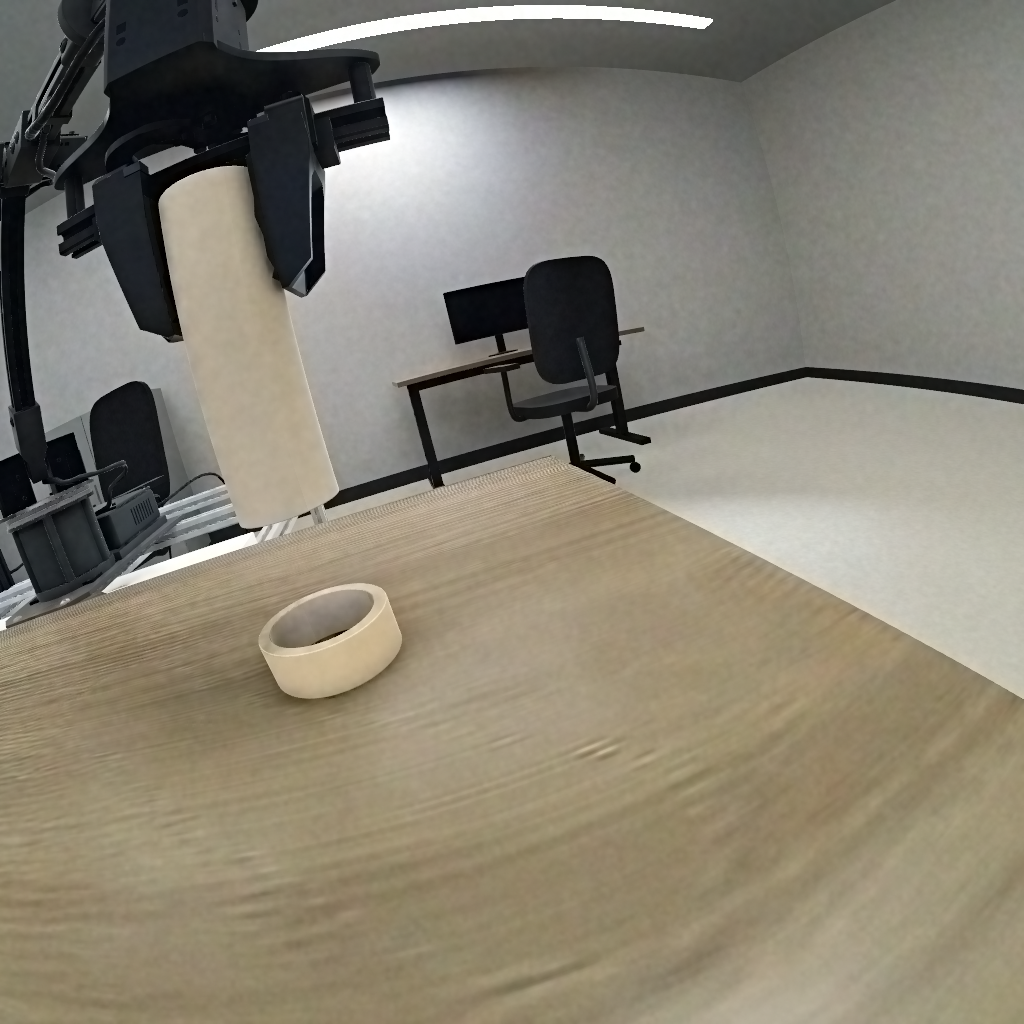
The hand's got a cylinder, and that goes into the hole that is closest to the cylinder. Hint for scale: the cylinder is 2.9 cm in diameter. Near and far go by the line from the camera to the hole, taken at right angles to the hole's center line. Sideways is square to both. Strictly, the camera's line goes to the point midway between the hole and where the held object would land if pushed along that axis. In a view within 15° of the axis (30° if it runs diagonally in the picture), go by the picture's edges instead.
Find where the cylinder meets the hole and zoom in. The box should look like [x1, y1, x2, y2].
[0, 210, 630, 840]
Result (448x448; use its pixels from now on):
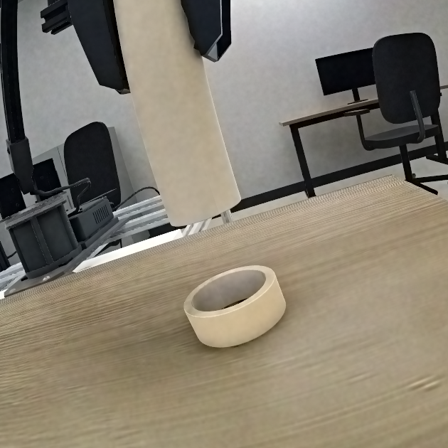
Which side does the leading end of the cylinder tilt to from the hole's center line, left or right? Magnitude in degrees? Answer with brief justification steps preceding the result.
Leading end at (205, 211)
50 mm back along its center line: (168, 83)
If it were straight, that would be at (168, 83)
The difference has a component of 0.1 px right
At about 2.69 px/mm, that's 0.1 / 2.69 = 0.0 mm
Its rear end leans asin(0.0 / 50) = 0° that way
Final answer: 0°
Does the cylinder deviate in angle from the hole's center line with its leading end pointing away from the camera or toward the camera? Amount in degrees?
away, 1°
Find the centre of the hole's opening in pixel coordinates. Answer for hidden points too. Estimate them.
(228, 288)
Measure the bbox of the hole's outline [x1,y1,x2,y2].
[191, 269, 265, 310]
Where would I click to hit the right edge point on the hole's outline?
(264, 273)
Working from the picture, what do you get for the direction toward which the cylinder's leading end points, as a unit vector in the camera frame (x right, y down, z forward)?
[0.22, 0.92, 0.33]
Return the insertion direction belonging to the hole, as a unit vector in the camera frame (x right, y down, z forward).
[0.22, 0.92, 0.31]
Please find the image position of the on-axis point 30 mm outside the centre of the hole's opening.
(201, 220)
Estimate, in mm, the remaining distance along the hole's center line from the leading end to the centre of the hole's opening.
33.1 mm
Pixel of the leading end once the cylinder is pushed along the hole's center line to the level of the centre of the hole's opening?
(234, 287)
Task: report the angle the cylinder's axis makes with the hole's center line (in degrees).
1°
